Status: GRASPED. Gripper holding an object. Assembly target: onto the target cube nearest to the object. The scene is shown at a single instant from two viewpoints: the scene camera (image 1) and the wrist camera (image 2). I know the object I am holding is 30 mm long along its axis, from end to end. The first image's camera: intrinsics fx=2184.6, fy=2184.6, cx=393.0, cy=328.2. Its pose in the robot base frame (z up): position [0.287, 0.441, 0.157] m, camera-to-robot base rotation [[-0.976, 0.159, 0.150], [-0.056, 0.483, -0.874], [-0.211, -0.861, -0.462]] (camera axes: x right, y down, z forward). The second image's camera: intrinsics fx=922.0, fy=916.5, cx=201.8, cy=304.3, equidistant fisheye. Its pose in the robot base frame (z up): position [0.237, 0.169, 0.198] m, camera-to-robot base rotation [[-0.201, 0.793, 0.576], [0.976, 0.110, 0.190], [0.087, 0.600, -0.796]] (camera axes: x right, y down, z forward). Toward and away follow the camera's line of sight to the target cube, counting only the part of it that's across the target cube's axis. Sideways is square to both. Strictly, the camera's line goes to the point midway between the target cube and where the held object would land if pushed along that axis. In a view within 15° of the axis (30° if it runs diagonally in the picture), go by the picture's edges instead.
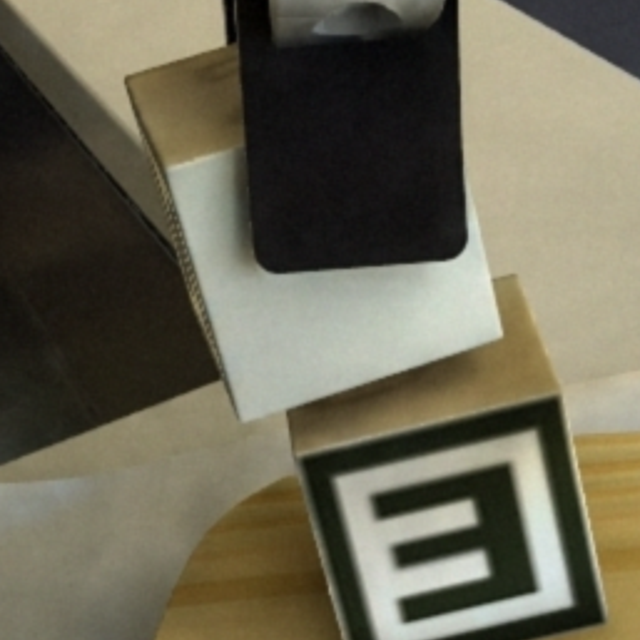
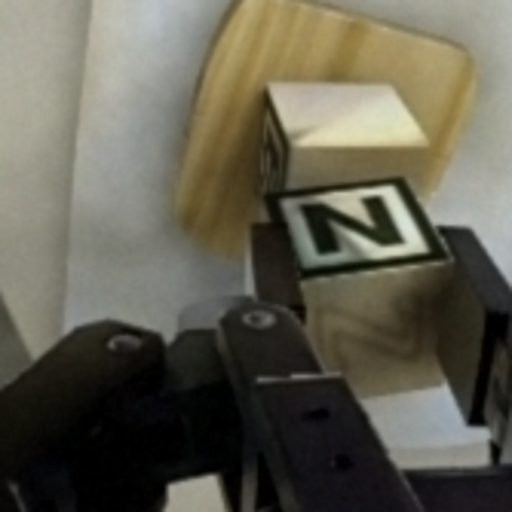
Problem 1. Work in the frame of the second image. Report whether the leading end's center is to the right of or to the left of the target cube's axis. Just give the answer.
left
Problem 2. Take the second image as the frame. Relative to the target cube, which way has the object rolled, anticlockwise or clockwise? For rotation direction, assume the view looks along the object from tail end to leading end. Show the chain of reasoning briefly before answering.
Across its leading end, its midline runs from (262, 254) to (404, 235)
Matched to the target cube, that would run from (262, 246) to (403, 244)
So it's rolled about 8° anticlockwise
Answer: anticlockwise
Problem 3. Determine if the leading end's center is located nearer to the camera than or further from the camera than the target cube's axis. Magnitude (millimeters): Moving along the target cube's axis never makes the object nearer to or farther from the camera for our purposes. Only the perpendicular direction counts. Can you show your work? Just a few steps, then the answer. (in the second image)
The second image: leading end at (334, 245), target cube at (351, 208)
The first image: leading end at (342, 325), target cube at (410, 357)
Let g be the gap along the axis, d the offset away from the second image's camera, and s the offset to the right in the second image
s ≈ -6.1 mm
In the second image it looks 5.6 mm out along the axis: 0.56 g + 0.83 d + 0.02 s = 5.6
In the first image it looks 5.2 mm out along the axis: 0.88 g - 0.2 d - 0.43 s = 5.2
Solving: g = 3.9 mm, d = 4.3 mm
Answer: 4.3 mm further
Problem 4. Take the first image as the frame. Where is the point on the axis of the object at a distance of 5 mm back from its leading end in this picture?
(332, 286)
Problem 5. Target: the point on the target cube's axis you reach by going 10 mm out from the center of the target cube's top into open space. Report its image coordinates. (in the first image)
(391, 278)
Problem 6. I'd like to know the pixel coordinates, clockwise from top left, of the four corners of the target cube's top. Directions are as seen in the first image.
(272, 329), (518, 269), (563, 389), (289, 456)
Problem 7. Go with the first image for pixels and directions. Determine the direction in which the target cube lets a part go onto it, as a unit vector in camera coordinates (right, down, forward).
[0.21, 0.86, 0.46]
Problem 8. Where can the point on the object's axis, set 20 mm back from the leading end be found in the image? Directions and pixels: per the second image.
(356, 304)
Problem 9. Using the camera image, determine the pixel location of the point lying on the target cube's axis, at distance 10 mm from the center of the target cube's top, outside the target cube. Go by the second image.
(363, 234)
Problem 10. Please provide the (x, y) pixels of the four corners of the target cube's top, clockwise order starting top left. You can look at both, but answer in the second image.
(286, 143), (432, 144), (409, 266), (274, 268)
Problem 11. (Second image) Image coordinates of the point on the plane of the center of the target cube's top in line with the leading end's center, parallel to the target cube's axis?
(330, 234)
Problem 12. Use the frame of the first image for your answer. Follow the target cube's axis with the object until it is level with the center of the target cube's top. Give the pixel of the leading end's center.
(350, 356)
